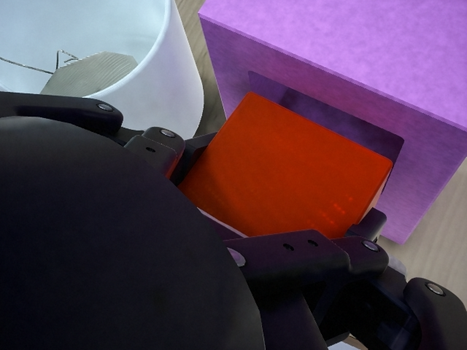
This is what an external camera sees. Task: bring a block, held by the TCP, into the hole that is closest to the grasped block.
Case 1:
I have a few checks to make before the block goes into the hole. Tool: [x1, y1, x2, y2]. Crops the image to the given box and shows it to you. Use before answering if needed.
[177, 10, 467, 300]
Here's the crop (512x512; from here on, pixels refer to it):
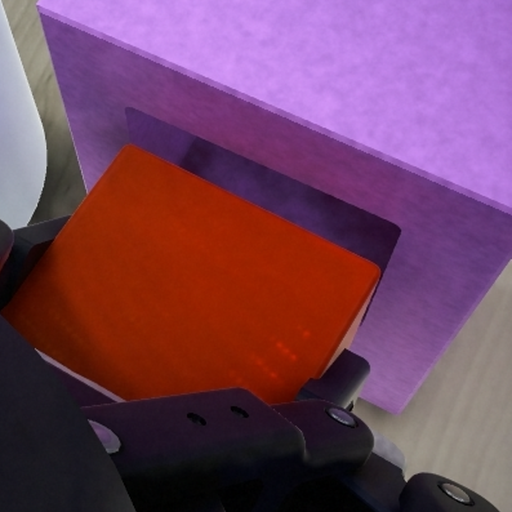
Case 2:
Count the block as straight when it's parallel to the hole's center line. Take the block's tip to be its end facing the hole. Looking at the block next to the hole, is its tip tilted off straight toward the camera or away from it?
Its tip is tilted off away from the camera.
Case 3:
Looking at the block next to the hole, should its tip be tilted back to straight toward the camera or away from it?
Its tip should be tilted back toward the camera.
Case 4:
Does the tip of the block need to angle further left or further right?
Further left
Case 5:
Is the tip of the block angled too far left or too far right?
Too far right
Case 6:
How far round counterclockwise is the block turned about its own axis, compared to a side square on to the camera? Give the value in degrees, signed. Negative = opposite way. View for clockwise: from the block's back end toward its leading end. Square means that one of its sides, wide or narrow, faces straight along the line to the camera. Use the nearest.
+11
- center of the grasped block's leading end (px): (242, 263)
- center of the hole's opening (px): (252, 225)
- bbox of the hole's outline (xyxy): [123, 102, 403, 328]
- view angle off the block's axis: 64 degrees
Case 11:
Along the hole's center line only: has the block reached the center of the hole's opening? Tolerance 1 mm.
no
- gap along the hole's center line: 7.4 mm
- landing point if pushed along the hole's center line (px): (259, 233)
